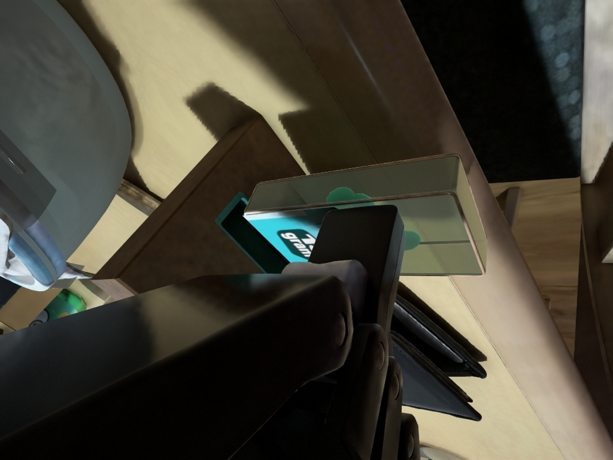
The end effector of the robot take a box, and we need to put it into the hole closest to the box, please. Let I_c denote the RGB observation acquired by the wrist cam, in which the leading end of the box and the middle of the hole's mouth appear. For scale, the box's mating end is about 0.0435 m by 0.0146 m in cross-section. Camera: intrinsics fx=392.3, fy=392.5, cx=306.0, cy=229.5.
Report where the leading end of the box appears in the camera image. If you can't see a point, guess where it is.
(281, 231)
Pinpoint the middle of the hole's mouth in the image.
(268, 249)
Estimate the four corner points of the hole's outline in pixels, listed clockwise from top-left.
(242, 195), (307, 270), (291, 299), (220, 224)
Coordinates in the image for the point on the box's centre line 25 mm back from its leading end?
(339, 227)
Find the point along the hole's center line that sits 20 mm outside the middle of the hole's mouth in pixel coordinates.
(303, 245)
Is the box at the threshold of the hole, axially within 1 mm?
No
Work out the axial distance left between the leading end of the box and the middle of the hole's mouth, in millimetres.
8.0
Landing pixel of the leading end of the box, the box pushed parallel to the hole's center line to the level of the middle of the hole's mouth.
(267, 234)
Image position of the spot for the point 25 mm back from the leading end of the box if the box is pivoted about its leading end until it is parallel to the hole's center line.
(330, 224)
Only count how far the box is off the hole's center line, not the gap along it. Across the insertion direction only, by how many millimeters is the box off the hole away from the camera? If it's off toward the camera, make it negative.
+0.9 mm
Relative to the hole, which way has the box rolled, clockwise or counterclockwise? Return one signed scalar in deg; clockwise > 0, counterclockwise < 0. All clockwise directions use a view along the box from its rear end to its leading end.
-11
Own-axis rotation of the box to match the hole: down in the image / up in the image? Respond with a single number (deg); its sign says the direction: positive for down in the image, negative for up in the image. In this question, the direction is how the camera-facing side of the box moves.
-11
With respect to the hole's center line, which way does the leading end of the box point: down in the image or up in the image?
Up
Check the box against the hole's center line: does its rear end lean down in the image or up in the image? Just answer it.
Down
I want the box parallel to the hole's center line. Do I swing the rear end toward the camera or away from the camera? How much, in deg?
11° toward
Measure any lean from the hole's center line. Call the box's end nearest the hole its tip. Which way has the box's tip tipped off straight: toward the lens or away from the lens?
Toward the lens, by 11°.
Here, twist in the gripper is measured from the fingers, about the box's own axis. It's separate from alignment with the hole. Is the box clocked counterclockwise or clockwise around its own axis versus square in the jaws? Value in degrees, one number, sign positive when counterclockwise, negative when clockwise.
10
